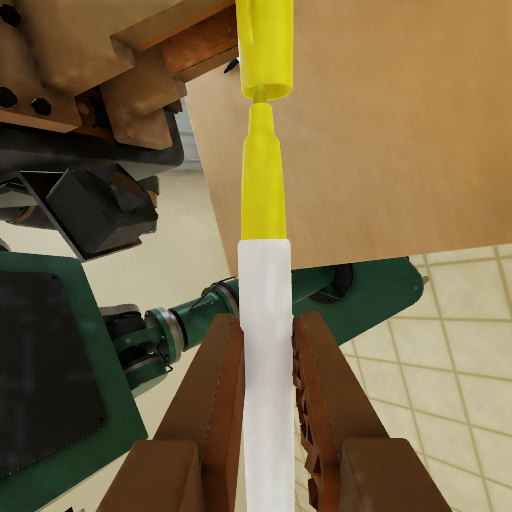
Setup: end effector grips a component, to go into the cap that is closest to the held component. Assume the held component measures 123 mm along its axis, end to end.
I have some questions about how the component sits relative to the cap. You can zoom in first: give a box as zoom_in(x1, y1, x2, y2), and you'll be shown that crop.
zoom_in(160, 0, 380, 220)
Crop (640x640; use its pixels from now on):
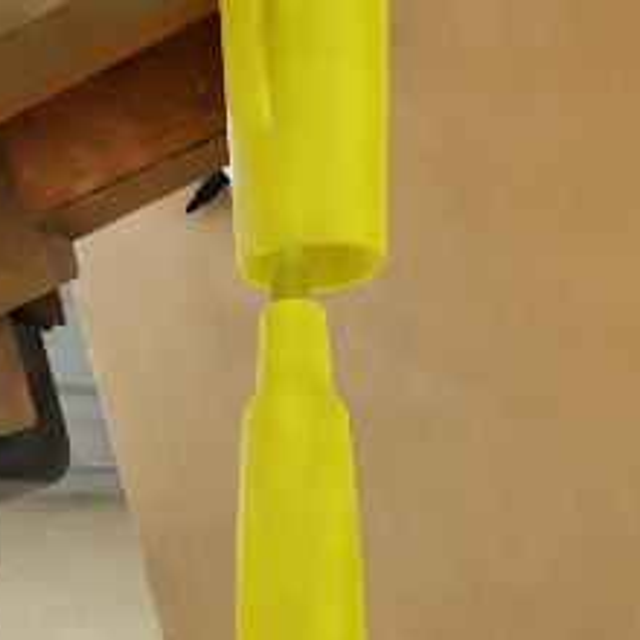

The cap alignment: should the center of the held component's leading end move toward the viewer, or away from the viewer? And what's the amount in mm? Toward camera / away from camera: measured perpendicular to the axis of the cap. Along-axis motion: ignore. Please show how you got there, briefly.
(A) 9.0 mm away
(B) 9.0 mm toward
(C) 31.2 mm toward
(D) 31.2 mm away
Leading end at (290, 240), cap at (310, 268)
Gap along the axis ≈ 0.7 mm
Pushed straight in, it lands at (290, 229)
Its miss has a component of 39.7 px toward the viewer
Scale that way ≈ 4.41 px/mm
Offset = 39.7 / 4.41 = 9.0 mm
Answer: A

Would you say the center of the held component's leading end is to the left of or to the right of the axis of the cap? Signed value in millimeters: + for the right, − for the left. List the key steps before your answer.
Leading end at (290, 240), cap at (310, 268)
Gap along the axis ≈ 0.7 mm
Pushed straight in, it lands at (290, 229)
Its miss has a component of 19.3 px to the left
Scale that way ≈ 11.96 px/mm
Offset = 19.3 / 11.96 = 1.6 mm
Answer: -1.6

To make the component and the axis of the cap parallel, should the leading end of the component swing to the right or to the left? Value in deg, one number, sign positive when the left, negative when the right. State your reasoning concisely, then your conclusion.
Leading end at (290, 240)
30 mm back along its center line: (300, 623)
If it were straight, that would be at (302, 625)
The difference has a component of 1.3 px to the left
At about 12.02 px/mm, that's 1.3 / 12.02 = 0.1 mm
Its back end leans asin(0.1 / 30) = 0° that way
Answer: 0

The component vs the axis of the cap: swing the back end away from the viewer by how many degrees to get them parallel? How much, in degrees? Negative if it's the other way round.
14

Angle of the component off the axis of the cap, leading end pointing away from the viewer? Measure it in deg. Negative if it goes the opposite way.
14
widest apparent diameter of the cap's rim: 130 px
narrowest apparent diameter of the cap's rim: 45 px
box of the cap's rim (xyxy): [246, 243, 375, 289]
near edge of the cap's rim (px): (310, 244)
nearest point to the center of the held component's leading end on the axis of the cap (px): (310, 277)
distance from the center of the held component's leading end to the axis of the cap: 9.2 mm
